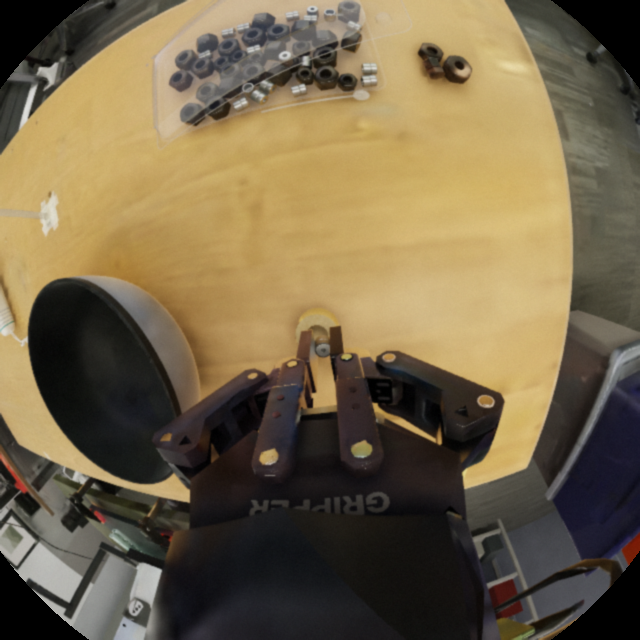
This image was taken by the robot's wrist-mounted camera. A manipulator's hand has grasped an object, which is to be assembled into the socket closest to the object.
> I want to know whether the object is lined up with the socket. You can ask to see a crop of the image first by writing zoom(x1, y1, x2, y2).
zoom(280, 290, 380, 390)
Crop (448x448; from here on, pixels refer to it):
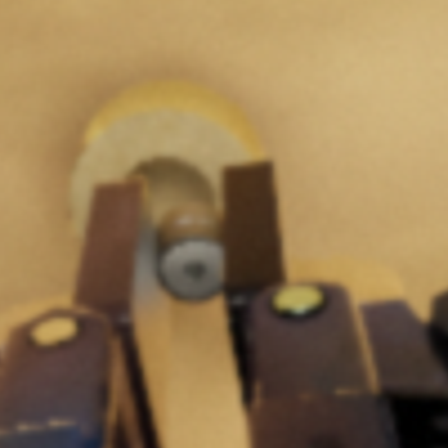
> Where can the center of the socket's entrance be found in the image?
[166, 202]
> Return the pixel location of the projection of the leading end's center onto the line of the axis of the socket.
[155, 263]
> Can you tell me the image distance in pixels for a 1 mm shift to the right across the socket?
6.3
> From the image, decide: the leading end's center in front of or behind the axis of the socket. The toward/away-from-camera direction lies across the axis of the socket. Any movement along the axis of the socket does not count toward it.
in front
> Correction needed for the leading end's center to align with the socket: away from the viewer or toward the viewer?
away
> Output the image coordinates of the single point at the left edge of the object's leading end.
[156, 230]
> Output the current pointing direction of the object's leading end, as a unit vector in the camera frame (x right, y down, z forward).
[0.00, -0.38, 0.92]
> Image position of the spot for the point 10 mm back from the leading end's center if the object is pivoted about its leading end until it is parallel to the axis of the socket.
[190, 265]
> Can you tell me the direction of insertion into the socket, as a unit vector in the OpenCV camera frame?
[0.05, -0.32, 0.95]
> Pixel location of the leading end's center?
[193, 234]
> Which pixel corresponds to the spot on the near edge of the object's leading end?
[199, 200]
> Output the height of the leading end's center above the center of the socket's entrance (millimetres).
22.8
